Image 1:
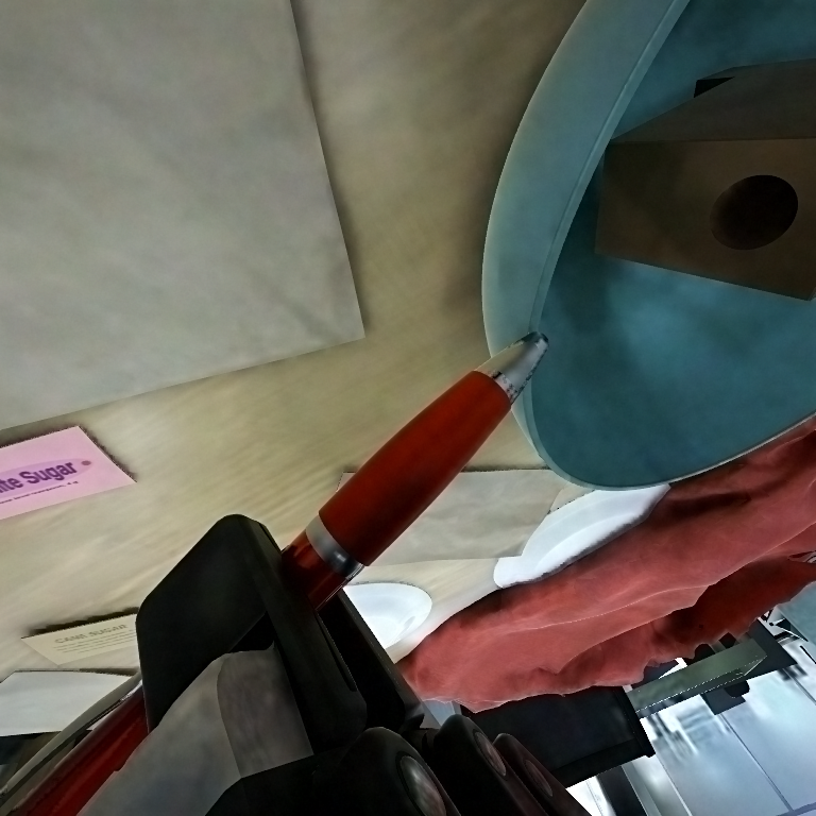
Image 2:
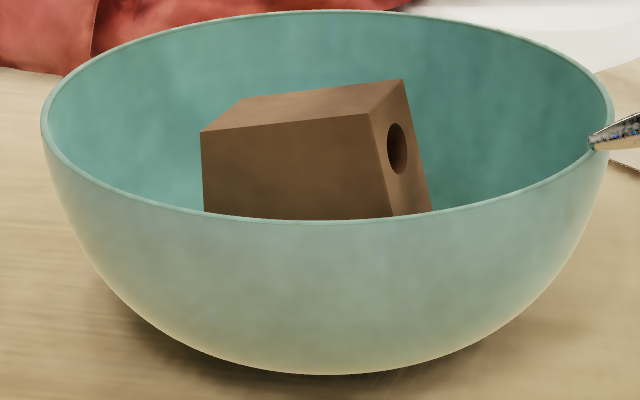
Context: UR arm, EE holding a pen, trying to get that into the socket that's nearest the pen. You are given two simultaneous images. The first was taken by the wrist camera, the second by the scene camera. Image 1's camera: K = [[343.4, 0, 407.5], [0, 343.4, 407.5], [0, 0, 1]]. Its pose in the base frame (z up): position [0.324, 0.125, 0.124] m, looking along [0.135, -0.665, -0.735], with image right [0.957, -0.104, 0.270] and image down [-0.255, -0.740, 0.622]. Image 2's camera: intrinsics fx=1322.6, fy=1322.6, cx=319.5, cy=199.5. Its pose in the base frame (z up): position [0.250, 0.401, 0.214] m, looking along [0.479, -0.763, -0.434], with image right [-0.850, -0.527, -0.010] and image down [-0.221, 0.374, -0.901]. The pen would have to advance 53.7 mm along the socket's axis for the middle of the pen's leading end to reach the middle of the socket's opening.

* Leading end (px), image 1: (541,338)
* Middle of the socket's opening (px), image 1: (749,214)
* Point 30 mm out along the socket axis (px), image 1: (652,277)
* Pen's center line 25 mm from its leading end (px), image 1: (453,427)
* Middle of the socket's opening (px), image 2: (397,148)
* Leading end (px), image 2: (589,143)
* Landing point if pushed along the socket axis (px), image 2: (403,160)
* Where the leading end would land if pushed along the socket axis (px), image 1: (720,225)

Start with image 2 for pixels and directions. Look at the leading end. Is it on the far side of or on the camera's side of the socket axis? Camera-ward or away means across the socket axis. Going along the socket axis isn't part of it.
Far side

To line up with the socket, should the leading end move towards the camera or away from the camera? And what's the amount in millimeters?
4.1 mm towards

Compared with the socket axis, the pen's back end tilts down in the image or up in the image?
Up

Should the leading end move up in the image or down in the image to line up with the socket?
Up

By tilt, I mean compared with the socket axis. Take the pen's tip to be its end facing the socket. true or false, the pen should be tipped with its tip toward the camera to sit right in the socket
false

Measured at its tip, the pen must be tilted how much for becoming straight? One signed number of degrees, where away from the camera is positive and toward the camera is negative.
+7°

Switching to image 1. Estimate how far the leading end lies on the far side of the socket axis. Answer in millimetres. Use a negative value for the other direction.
+5.2

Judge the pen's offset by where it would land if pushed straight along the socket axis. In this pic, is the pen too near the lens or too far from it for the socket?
Too far
